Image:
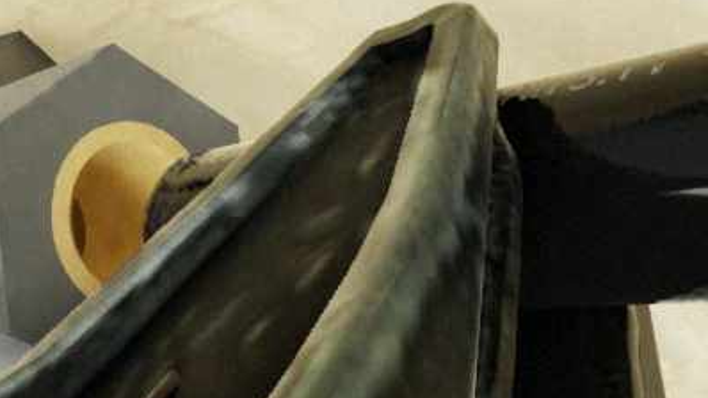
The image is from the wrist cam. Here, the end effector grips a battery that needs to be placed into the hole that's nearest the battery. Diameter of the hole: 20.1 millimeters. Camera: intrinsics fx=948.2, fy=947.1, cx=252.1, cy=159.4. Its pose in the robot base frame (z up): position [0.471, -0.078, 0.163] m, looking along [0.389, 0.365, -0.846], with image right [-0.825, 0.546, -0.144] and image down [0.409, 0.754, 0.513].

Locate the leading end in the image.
(201,233)
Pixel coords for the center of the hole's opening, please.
(137,217)
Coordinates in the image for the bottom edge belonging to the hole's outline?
(147,295)
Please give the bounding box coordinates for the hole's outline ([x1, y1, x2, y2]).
[69, 140, 197, 294]
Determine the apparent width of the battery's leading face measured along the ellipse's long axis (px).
159
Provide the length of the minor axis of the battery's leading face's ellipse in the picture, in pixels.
125
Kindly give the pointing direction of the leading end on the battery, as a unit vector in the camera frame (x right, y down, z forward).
[-0.66, 0.12, 0.74]
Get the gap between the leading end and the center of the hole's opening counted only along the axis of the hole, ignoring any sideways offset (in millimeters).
16
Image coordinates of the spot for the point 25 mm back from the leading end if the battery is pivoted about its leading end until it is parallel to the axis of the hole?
(367,213)
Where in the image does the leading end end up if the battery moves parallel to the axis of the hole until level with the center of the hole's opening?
(123,242)
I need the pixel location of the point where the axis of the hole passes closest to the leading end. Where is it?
(215,205)
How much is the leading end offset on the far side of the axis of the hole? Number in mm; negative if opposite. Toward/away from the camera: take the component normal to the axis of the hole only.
-3
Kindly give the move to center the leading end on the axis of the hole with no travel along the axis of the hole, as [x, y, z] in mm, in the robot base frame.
[-1.8, -0.8, -3.5]
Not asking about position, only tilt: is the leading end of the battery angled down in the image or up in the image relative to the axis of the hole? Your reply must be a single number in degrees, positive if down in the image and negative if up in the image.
-1
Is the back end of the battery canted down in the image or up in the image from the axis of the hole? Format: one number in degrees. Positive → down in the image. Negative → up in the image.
1
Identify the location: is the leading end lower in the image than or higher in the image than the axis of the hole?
Lower
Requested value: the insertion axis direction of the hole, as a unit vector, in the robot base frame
[0.89, 0.00, -0.45]
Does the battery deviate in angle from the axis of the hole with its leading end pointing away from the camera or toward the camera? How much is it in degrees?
1 deg away
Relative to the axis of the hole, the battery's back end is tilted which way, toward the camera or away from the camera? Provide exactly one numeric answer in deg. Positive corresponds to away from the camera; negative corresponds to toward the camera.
-1
